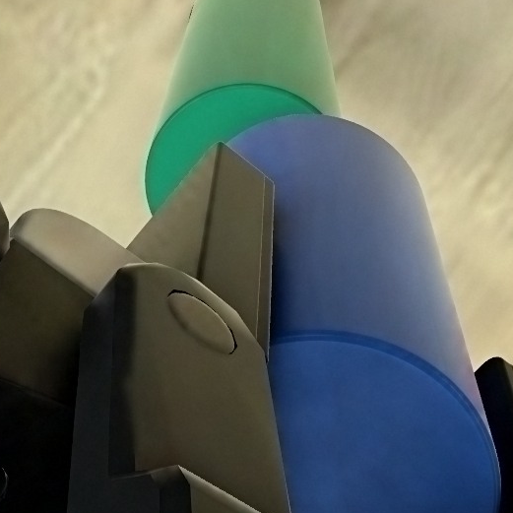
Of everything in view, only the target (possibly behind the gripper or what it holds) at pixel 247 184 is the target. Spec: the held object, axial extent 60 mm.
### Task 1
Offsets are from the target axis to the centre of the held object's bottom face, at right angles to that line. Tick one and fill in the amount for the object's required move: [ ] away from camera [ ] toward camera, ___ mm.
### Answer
Away from camera, 3.5 mm
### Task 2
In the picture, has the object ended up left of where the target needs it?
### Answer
No
